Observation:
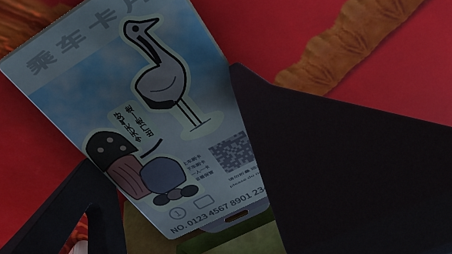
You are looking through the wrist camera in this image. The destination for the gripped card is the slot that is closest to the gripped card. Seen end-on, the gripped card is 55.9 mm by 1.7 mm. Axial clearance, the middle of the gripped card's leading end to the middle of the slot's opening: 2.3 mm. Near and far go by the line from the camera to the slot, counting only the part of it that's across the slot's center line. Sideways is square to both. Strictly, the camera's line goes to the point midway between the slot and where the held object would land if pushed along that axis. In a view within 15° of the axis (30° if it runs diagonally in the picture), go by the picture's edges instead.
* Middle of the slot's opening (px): x=243, y=223
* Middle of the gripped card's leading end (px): x=240, y=221
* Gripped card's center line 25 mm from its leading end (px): x=207, y=179
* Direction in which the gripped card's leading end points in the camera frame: [0.54, 0.74, 0.40]
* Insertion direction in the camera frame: [0.54, 0.65, 0.54]
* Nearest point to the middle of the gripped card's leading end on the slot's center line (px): x=241, y=221
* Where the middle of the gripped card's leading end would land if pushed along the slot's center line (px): x=243, y=223
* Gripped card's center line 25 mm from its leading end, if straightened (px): x=208, y=188
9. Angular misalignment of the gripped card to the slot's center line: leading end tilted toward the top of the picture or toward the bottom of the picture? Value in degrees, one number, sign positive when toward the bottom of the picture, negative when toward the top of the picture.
5
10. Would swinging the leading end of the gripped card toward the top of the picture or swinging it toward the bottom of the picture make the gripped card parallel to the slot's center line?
Up
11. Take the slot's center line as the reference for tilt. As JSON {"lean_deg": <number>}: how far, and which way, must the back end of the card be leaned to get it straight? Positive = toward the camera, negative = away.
{"lean_deg": 8}
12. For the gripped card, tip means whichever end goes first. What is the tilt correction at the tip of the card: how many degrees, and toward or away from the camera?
8° away from the camera
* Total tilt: 9°
